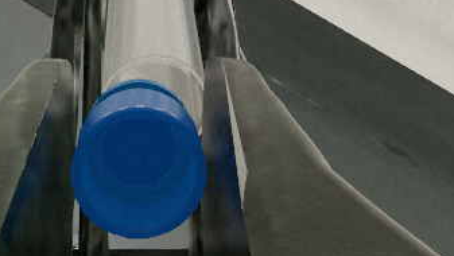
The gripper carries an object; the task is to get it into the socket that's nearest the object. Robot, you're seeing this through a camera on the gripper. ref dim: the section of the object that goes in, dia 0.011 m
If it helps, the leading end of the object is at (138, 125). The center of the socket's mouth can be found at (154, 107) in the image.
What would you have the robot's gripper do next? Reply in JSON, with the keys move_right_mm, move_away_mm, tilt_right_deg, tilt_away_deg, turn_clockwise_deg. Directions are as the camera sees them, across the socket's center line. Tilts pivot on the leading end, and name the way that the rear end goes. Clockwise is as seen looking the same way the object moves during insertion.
{"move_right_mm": 1.8, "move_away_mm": -0.3, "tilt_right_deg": 0, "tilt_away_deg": 6, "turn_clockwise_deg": 0}
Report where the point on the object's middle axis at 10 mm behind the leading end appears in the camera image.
(138, 153)
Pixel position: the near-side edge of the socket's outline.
(153, 58)
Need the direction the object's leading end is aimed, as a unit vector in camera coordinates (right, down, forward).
[-0.05, -0.13, 0.99]
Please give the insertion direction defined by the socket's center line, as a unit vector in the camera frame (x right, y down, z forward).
[-0.05, -0.23, 0.97]
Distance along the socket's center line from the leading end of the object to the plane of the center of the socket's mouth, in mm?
5 mm
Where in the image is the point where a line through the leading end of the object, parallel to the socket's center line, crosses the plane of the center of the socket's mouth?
(138, 110)
